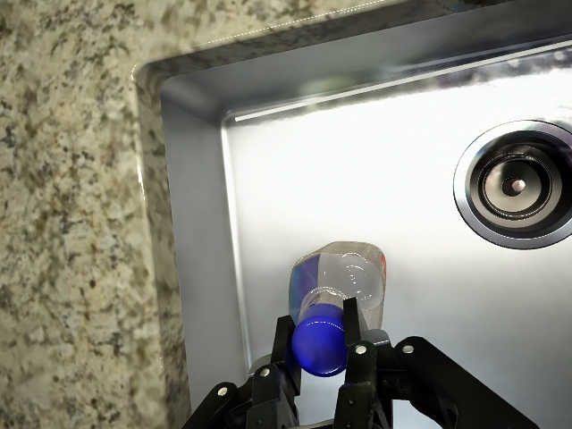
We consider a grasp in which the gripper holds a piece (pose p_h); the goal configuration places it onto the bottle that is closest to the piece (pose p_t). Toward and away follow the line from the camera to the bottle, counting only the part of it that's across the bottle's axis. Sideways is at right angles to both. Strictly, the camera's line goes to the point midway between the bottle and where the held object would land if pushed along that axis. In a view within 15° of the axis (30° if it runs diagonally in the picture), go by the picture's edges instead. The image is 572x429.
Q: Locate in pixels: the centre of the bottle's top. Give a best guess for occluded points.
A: [320, 322]

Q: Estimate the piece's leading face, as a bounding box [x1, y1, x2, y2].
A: [296, 303, 355, 360]

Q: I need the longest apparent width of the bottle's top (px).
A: 47 px

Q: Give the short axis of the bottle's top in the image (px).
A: 43 px

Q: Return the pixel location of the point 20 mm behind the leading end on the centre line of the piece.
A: [322, 347]

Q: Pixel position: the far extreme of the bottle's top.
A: [309, 341]

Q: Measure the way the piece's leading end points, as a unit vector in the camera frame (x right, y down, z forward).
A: [0.18, -0.08, 0.98]

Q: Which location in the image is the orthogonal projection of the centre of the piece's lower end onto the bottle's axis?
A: [318, 325]

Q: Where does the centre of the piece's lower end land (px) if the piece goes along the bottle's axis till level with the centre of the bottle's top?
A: [327, 328]

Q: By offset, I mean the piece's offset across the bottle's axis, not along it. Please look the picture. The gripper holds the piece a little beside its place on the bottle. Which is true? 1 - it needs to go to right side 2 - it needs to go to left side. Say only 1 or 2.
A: 2

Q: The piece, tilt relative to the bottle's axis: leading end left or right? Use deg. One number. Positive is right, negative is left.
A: -6

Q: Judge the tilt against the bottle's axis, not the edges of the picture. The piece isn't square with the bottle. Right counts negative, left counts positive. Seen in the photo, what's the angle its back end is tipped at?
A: -6°
